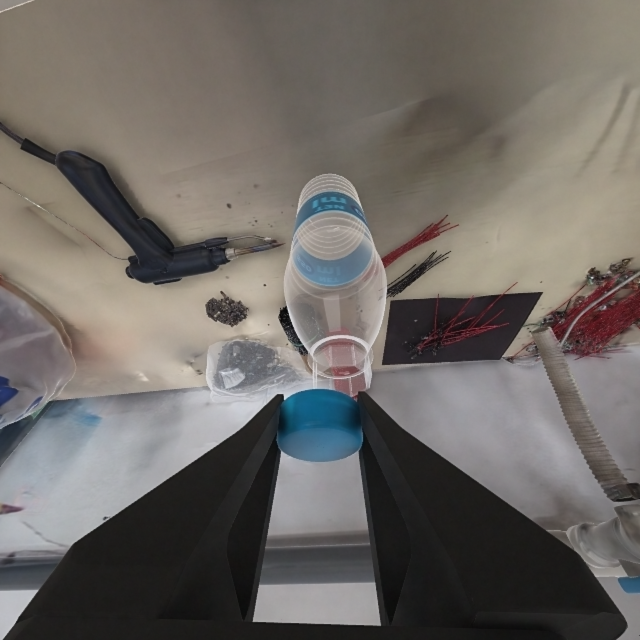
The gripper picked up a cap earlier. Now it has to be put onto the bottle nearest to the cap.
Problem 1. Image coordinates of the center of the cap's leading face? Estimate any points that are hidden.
(319, 411)
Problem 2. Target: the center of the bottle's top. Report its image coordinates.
(341, 382)
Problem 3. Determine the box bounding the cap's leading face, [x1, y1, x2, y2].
[280, 388, 359, 429]
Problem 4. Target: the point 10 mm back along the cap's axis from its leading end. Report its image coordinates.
(319, 435)
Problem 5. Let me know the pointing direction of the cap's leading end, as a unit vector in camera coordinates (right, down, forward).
[0.00, -0.66, 0.75]
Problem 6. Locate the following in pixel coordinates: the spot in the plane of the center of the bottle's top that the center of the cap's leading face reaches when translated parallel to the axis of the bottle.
(319, 385)
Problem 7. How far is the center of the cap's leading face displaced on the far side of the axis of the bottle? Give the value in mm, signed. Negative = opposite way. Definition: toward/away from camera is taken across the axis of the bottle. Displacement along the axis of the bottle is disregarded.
2.2
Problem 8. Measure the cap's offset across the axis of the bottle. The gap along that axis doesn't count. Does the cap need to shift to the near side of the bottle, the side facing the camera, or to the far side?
near
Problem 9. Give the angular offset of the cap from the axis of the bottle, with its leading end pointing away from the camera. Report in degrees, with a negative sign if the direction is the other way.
2
